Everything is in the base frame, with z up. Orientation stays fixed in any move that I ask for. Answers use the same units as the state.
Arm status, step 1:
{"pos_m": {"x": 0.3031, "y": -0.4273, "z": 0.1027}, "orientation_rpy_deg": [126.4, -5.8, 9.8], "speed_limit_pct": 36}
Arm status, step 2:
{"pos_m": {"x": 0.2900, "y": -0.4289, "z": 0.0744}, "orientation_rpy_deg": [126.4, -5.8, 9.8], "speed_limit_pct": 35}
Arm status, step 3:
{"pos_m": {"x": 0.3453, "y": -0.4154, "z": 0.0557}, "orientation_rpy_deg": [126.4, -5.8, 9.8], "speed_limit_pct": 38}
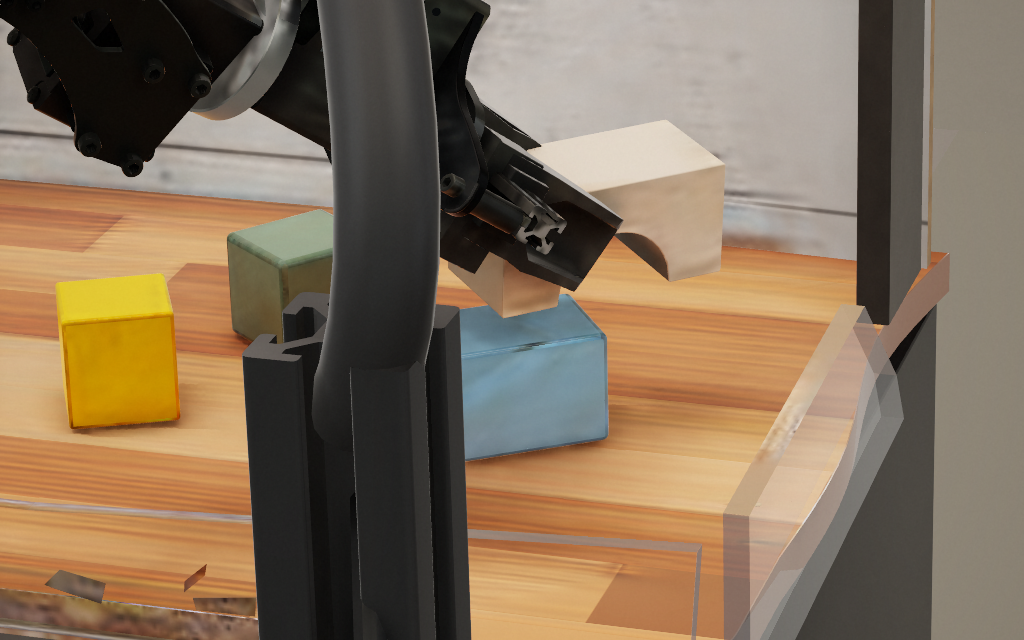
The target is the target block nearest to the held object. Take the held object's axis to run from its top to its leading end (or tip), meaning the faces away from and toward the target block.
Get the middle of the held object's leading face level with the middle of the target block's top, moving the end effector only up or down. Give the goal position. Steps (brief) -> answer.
Now at {"x": 0.3453, "y": -0.4154, "z": 0.0557}
Move by {"x": 0.0000, "y": 0.0000, "z": -0.0110}
x: 0.3453 + 0.0000 = 0.3453
y: -0.4154 + 0.0000 = -0.4154
z: 0.0557 - 0.0110 = 0.0447
Answer: {"x": 0.3453, "y": -0.4154, "z": 0.0447}

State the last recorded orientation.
[126.4, -5.8, 9.8]
